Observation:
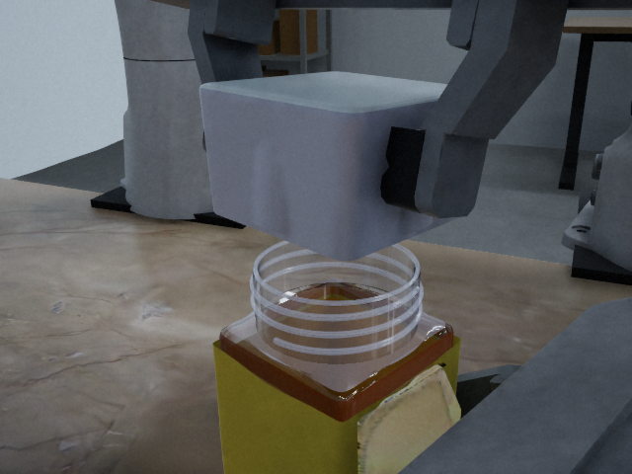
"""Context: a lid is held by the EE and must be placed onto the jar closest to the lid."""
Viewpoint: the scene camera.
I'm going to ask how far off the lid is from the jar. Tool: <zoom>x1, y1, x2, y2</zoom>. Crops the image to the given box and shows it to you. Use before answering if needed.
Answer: <zoom>180, 10, 570, 400</zoom>
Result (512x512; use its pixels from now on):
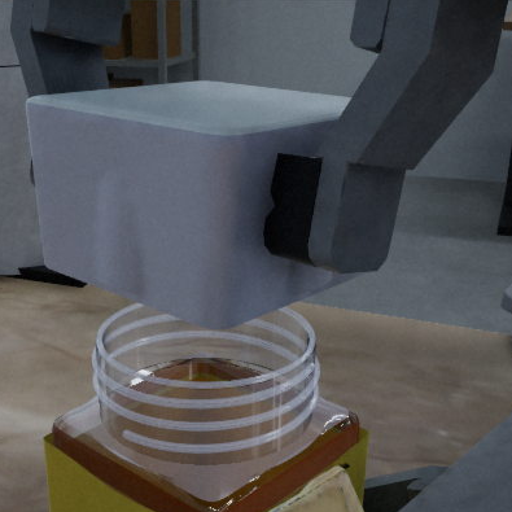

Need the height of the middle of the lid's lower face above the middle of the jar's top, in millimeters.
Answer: 15 mm

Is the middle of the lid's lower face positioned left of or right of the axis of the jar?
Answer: right

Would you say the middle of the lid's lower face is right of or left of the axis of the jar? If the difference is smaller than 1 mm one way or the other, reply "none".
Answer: none

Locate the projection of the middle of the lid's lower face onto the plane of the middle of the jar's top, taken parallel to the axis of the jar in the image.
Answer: [208, 332]

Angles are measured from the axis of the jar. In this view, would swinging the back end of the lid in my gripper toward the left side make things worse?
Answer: No

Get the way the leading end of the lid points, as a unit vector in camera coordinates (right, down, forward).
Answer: [-0.02, 0.94, 0.35]

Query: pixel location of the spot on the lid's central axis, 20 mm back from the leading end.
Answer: [211, 173]

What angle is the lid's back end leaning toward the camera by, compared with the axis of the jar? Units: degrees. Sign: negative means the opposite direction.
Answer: -2

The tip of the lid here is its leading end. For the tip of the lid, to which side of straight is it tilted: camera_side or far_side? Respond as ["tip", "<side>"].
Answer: ["tip", "camera_side"]

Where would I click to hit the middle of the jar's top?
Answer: [205, 331]

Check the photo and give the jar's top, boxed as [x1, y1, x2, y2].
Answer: [96, 291, 315, 384]

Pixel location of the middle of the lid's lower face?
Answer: [208, 266]
